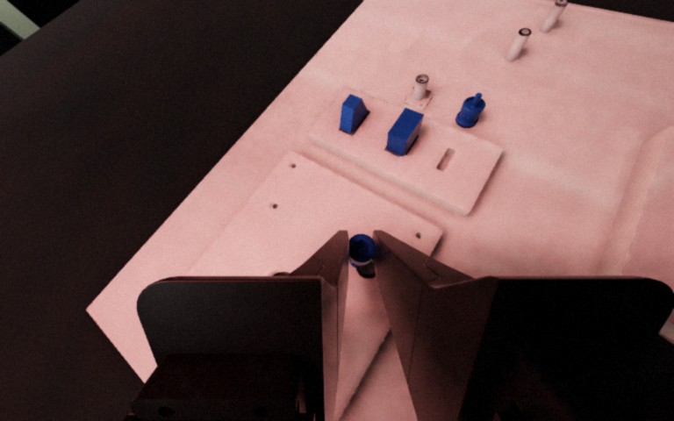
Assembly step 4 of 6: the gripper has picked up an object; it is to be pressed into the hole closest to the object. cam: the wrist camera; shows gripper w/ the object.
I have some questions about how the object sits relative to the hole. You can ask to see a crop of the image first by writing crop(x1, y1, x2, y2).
crop(310, 210, 410, 310)
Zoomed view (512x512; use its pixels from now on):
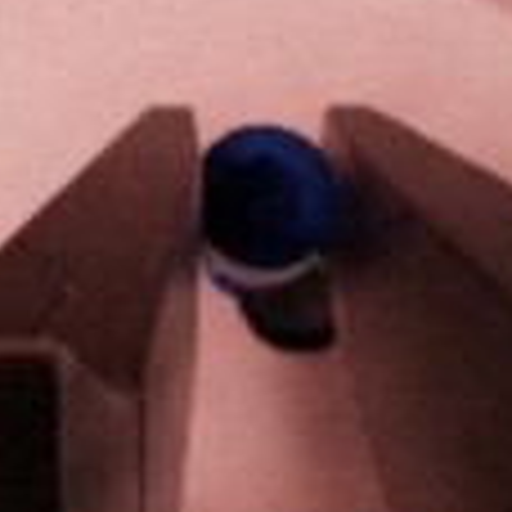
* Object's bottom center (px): (239, 258)
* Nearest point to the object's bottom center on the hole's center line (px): (296, 285)
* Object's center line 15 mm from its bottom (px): (252, 227)
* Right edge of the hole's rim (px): (339, 288)
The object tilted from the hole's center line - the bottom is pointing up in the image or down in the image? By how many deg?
1° down
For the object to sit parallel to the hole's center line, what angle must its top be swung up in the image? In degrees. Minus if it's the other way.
-1
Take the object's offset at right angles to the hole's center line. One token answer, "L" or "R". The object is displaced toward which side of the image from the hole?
L
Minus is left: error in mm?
-5.8 mm
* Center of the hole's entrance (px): (296, 289)
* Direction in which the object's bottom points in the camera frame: [0.00, 0.38, 0.92]
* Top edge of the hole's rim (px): (294, 247)
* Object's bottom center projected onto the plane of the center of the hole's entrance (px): (241, 262)
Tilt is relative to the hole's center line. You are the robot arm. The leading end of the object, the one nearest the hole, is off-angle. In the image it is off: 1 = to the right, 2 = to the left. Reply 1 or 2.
2
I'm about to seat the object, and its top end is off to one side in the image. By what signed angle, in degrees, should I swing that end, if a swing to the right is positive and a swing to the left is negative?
-8°
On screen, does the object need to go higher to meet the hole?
No
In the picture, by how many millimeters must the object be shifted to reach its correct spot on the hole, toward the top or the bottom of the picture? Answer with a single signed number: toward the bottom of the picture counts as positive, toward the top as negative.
+3.0 mm
